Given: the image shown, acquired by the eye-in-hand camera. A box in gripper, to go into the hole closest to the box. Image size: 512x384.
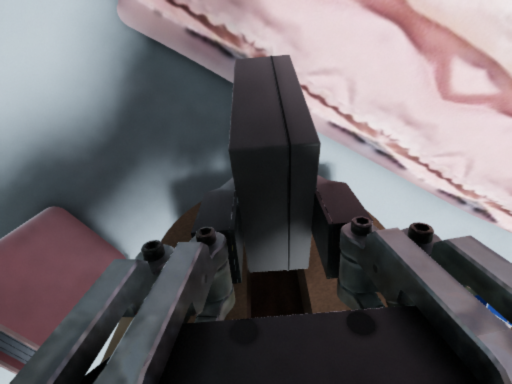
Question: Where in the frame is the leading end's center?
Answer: (272, 209)
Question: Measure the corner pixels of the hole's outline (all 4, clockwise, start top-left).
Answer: (246, 204), (290, 201), (315, 325), (246, 329)
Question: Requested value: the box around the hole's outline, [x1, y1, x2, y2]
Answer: [246, 201, 315, 329]
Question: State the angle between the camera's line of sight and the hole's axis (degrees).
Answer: 40
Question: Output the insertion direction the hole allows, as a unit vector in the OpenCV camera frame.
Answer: [0.06, 0.79, 0.62]
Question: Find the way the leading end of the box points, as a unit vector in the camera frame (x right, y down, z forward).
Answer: [0.07, 0.72, 0.69]
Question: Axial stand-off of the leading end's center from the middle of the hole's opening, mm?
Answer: 11.1 mm
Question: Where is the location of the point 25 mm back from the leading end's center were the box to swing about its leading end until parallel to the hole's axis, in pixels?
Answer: (271, 172)
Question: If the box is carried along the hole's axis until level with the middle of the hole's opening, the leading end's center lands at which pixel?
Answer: (273, 223)
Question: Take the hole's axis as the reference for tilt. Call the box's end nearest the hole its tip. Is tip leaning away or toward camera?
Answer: away
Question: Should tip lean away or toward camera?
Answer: toward
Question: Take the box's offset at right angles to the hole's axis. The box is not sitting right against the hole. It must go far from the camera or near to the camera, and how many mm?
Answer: Near to the camera, by 22.2 mm.
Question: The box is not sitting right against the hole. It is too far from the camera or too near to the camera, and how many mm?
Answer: Too far from the camera, by 22.2 mm.
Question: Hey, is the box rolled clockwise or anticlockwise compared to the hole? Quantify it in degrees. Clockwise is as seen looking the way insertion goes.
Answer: 0°
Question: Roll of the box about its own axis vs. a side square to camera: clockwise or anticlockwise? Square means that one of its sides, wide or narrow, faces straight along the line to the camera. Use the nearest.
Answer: Anticlockwise
